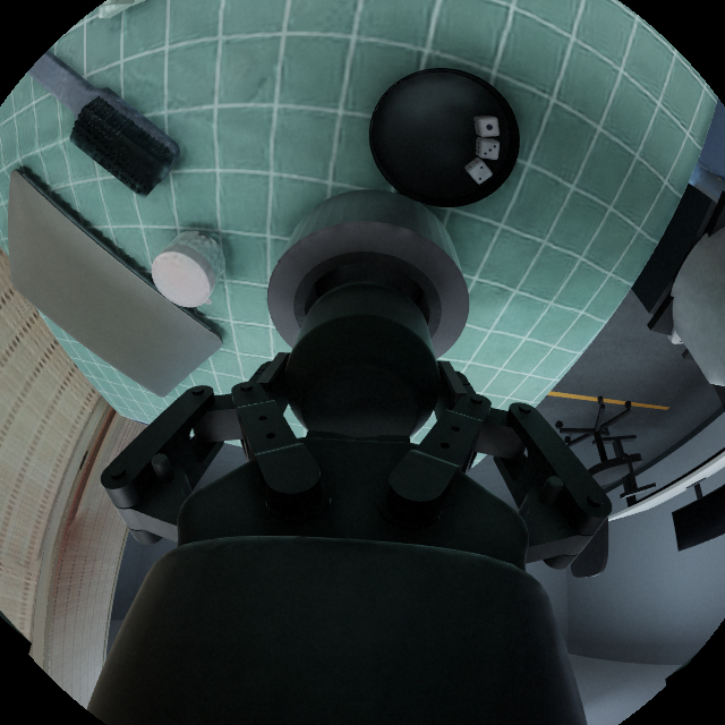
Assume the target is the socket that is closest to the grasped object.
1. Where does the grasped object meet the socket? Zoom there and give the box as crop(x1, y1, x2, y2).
crop(140, 190, 460, 510)
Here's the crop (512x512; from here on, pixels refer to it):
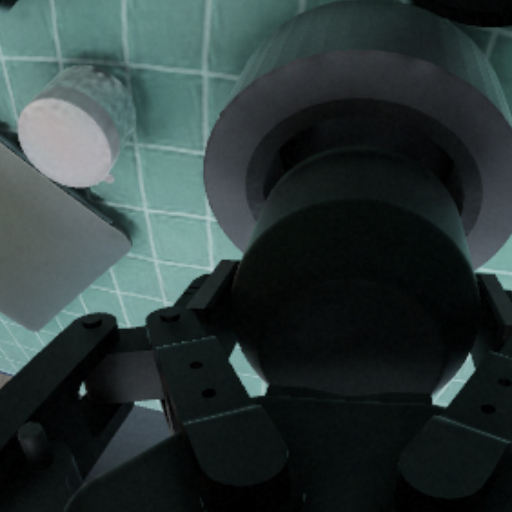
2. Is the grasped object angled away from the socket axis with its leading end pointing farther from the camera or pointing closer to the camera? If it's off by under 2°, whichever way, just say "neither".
Farther
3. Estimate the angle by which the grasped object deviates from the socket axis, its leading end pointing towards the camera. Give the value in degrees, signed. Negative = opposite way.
-24
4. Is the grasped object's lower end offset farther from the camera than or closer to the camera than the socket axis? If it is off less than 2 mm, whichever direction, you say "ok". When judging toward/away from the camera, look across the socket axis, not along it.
Farther
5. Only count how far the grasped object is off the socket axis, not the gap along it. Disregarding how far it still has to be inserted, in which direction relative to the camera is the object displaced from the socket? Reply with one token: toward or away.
away
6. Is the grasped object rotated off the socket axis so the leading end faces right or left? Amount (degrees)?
0°
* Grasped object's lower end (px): (359, 248)
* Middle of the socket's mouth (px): (362, 202)
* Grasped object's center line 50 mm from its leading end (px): (354, 322)
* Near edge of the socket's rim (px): (369, 116)
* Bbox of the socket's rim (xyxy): [263, 116, 463, 267]
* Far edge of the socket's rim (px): (357, 267)
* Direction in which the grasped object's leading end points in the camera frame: [0.04, -0.45, 0.89]
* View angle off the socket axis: 42°
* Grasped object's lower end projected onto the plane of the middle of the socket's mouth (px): (362, 213)
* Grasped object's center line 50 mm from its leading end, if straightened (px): (349, 370)
